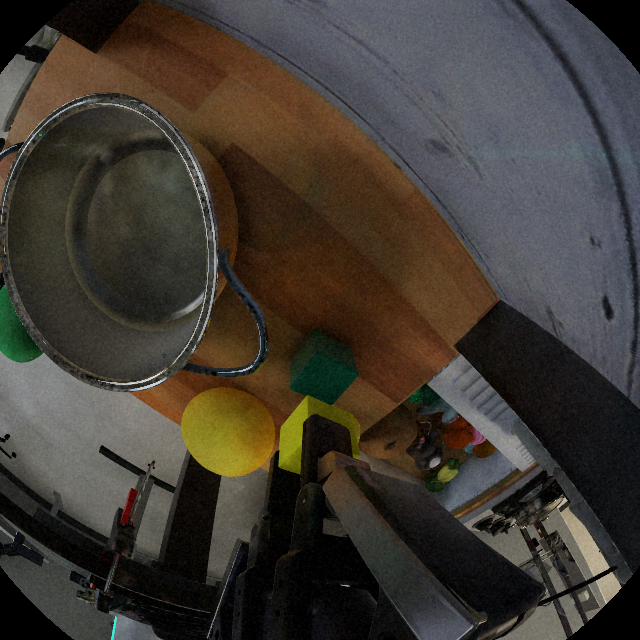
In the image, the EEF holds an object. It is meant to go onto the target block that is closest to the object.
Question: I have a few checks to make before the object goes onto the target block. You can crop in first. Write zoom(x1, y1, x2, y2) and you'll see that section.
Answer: zoom(230, 330, 390, 490)
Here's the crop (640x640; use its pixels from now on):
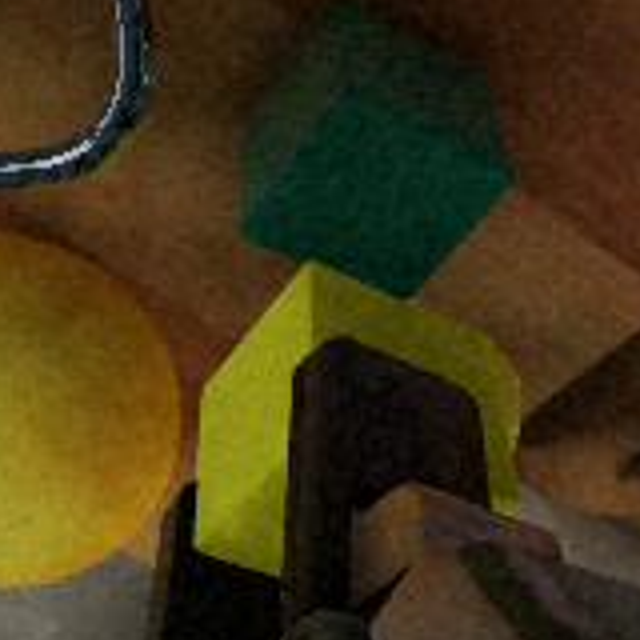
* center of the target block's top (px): (377, 210)
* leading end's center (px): (345, 363)
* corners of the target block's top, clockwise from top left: (346, 89), (522, 178), (404, 312), (234, 238)
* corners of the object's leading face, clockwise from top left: (309, 254), (494, 335), (375, 454), (200, 386)
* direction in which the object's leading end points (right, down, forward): [-0.04, -0.43, 0.90]
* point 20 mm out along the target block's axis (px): (390, 307)
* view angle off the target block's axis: 39.0 degrees
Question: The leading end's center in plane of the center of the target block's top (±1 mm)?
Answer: no
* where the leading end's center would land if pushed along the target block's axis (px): (338, 286)
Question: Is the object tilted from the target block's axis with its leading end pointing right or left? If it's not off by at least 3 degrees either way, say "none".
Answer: none
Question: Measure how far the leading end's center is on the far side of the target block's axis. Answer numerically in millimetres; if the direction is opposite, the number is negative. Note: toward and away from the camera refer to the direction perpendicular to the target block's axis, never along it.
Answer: +14
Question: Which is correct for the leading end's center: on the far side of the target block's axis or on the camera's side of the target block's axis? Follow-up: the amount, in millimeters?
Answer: far side, 14 mm
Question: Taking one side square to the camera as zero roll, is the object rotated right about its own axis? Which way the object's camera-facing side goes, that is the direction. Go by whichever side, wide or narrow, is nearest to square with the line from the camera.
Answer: yes
